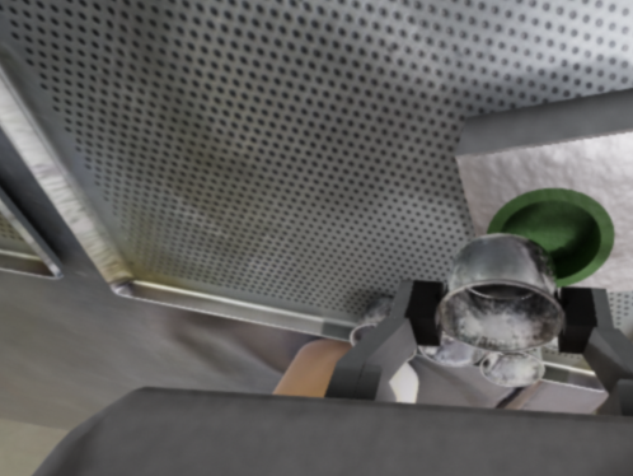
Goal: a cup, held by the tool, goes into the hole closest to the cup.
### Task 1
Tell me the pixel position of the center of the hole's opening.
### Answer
(548, 244)
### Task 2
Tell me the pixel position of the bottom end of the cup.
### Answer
(502, 269)
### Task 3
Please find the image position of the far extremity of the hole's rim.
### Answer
(547, 280)
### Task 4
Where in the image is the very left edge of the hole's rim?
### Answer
(498, 245)
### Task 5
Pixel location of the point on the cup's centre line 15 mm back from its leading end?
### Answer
(501, 300)
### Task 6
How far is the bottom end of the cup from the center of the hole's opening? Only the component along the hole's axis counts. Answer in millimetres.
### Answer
16.9 mm
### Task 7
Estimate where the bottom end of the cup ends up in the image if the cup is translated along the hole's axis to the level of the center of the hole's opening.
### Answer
(504, 241)
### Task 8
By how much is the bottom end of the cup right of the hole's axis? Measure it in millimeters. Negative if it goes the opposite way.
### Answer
-18.1
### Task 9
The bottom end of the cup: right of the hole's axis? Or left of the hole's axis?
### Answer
left
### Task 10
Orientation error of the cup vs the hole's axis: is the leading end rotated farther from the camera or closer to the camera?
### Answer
closer
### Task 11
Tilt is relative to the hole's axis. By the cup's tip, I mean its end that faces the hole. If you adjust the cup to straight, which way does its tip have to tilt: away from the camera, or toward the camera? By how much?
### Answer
Away from the camera, 6 degrees
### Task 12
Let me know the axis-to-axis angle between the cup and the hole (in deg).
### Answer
6
